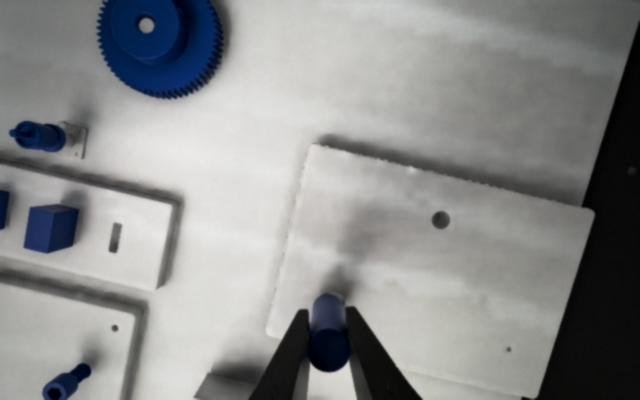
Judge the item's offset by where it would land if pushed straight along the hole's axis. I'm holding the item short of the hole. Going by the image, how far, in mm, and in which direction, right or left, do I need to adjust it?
2.0 mm, right

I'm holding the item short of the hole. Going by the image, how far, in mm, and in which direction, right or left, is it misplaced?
2.0 mm, left

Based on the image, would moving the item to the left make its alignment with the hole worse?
Yes

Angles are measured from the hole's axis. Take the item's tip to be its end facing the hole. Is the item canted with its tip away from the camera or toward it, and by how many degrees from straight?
Tip away from the camera, 7°
